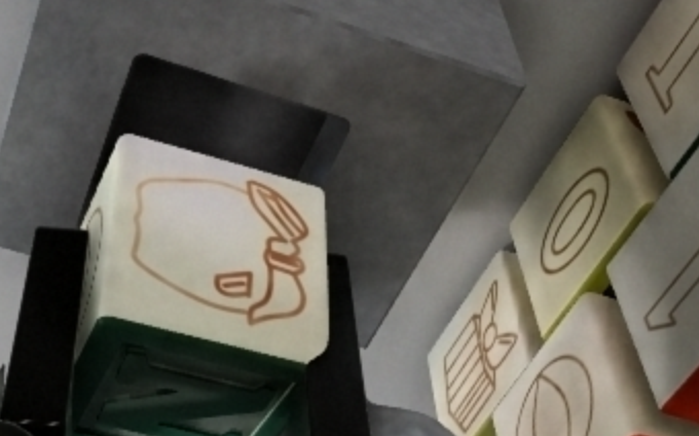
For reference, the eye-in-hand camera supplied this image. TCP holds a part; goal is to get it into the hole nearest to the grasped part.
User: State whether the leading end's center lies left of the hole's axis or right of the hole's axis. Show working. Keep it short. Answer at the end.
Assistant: Leading end at (190, 225), hole at (208, 178)
Gap along the axis ≈ 5.1 mm
Pushed straight in, it lands at (191, 203)
Its miss has a component of 15.2 px left
Scale that way ≈ 6.91 px/mm
Offset = 15.2 / 6.91 = 2.2 mm
Final answer: Left

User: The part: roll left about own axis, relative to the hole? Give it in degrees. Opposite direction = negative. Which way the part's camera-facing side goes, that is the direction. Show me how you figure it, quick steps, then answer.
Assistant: Across its leading end, its midline runs from (91, 199) to (285, 250)
Matched to the hole, that would run from (90, 200) to (286, 248)
So it's rolled about 1° right
Final answer: -1

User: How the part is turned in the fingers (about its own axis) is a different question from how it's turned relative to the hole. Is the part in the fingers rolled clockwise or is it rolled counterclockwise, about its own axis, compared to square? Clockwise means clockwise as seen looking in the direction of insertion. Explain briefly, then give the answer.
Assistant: Across its leading end, its midline runs from (91, 199) to (285, 250)
Square in the fingers, that would run from (87, 214) to (292, 235)
So it's rolled about 14° clockwise
Final answer: Clockwise

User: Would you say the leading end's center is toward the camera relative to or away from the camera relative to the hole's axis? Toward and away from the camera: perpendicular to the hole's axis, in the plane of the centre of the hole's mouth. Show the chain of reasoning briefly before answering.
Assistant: Leading end at (190, 225), hole at (208, 178)
Gap along the axis ≈ 5.1 mm
Pushed straight in, it lands at (191, 203)
Its miss has a component of 26.3 px away from the camera
Scale that way ≈ 5.64 px/mm
Offset = 26.3 / 5.64 = 4.7 mm
Final answer: Away

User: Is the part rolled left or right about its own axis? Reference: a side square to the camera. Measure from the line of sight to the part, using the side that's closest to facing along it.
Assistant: Right

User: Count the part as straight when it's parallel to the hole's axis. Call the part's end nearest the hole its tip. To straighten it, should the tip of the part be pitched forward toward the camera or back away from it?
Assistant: The tip should be pitched back away from the camera.

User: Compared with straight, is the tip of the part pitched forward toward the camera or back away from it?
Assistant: The tip is pitched forward toward the camera.
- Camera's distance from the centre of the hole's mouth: 16.6 cm
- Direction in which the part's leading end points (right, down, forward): [0.05, -0.80, 0.60]
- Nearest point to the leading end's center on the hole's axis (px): (207, 199)
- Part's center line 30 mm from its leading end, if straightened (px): (180, 373)
